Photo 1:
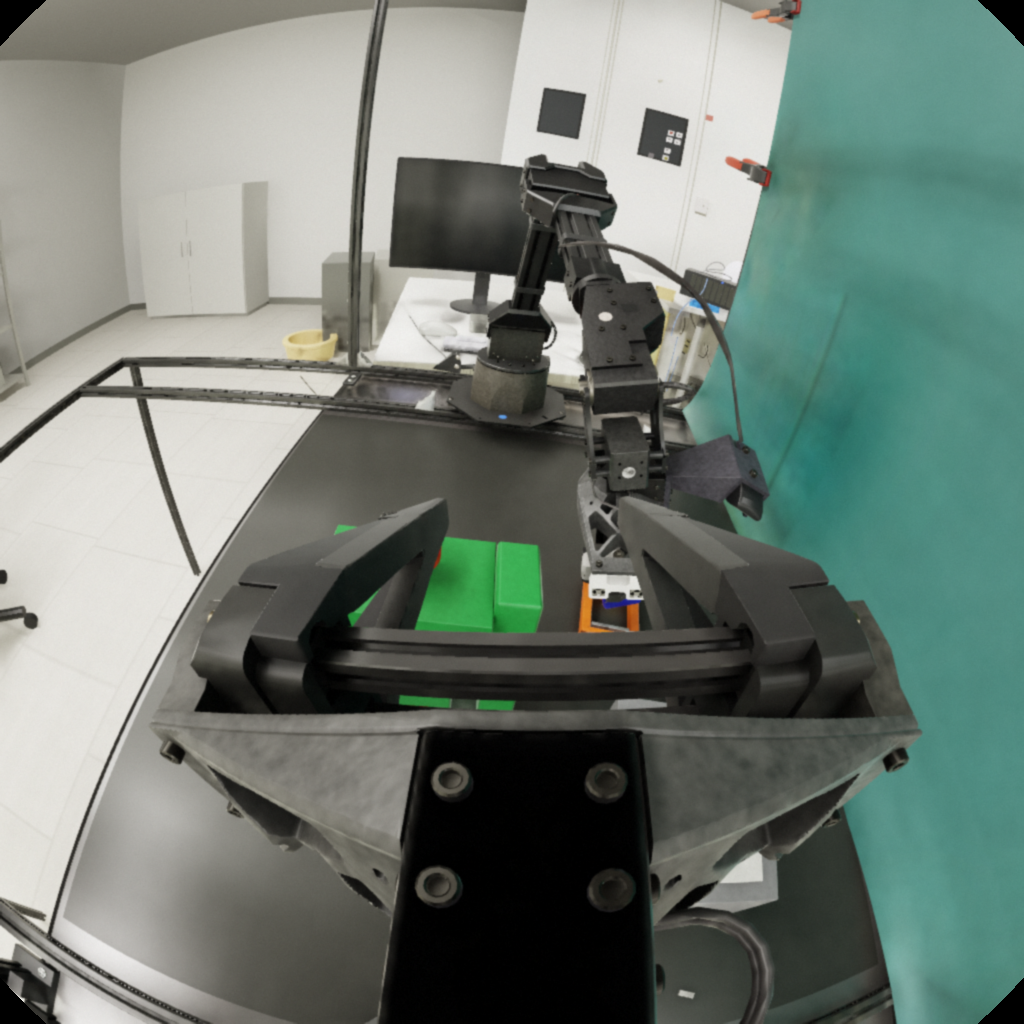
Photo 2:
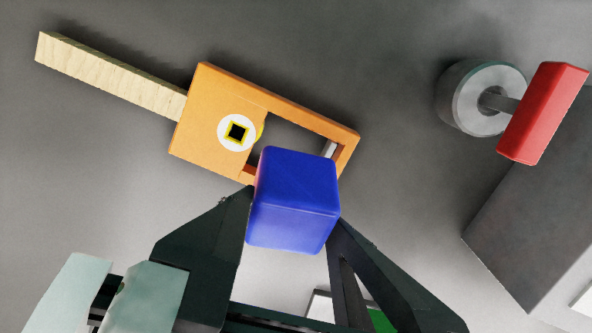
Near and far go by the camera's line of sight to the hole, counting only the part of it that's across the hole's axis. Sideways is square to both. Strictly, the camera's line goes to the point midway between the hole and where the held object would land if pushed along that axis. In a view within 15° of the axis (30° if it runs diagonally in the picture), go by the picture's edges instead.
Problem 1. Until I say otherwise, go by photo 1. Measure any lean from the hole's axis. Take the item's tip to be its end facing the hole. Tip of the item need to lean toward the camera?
Yes

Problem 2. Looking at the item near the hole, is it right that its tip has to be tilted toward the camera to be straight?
Yes

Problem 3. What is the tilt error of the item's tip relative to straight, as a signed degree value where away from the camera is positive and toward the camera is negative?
+14.2°

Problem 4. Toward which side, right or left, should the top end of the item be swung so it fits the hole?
right

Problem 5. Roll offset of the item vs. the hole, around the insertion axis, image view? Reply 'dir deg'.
ccw 9.8

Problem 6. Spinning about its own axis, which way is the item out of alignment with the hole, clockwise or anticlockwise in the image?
It's out anticlockwise.

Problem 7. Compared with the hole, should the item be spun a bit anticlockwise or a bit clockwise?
clockwise
